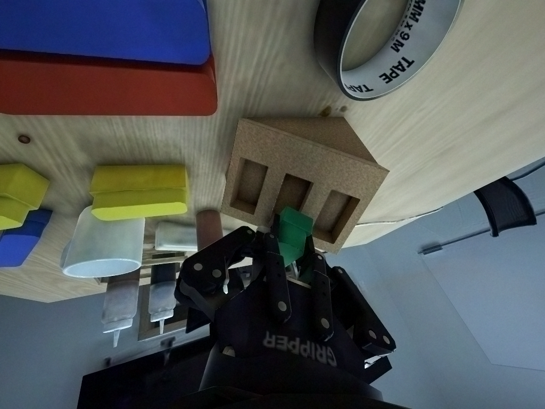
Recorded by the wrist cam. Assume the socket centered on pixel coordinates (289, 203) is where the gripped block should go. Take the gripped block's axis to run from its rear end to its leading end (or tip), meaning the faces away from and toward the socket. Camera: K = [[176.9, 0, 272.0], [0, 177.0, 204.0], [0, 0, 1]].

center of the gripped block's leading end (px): x=286, y=226
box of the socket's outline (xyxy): [268, 172, 314, 229]
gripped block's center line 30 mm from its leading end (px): x=280, y=250

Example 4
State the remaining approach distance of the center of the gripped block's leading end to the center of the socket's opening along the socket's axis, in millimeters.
Can't tell exactly at this size: about 0 to 17 mm. A closer look would help.
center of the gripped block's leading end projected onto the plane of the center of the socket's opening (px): x=287, y=220

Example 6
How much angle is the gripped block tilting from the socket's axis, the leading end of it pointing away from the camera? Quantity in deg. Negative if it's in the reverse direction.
-22

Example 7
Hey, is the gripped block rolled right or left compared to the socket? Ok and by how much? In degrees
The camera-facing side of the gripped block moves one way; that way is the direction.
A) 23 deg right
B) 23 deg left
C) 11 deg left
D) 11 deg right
D

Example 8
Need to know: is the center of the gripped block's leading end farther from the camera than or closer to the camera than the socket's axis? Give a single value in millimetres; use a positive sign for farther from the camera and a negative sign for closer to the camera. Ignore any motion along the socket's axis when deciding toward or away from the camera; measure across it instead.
23.1
